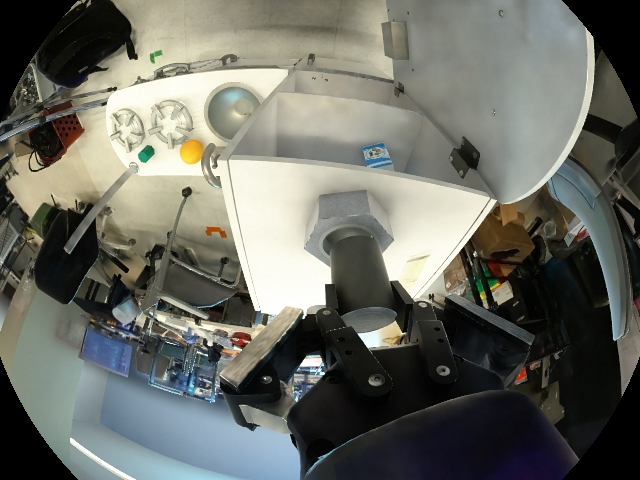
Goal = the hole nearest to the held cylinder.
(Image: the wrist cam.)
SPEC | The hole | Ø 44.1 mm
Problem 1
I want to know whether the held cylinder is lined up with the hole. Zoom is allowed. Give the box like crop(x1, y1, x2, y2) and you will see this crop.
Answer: crop(290, 210, 440, 360)
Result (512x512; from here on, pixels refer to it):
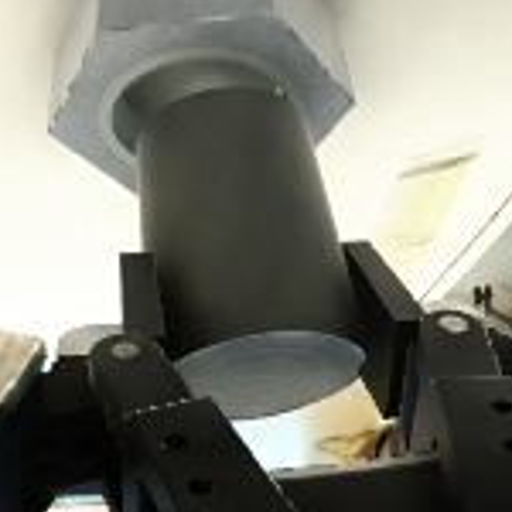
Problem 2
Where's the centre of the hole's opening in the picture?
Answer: (200, 120)
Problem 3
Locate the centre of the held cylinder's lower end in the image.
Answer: (222, 144)
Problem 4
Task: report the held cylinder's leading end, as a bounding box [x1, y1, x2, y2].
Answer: [135, 83, 307, 197]
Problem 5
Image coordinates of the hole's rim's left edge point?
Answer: (111, 126)
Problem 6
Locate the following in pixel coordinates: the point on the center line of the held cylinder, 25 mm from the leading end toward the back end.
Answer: (236, 230)
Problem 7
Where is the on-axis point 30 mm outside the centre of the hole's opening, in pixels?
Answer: (206, 224)
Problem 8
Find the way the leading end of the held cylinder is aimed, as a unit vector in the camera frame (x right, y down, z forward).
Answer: [-0.04, -0.72, 0.69]
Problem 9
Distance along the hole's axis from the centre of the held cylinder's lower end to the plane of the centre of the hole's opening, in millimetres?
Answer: 6.8 mm
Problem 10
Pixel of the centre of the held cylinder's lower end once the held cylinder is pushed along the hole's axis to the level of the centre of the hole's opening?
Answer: (220, 123)
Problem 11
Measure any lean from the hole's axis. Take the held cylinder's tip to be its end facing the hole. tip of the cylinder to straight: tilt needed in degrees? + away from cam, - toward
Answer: -2°
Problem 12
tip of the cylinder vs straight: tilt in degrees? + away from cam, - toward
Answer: +2°
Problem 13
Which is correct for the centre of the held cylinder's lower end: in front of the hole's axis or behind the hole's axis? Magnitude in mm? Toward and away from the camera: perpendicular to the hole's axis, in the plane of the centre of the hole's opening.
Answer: 1.7 mm behind
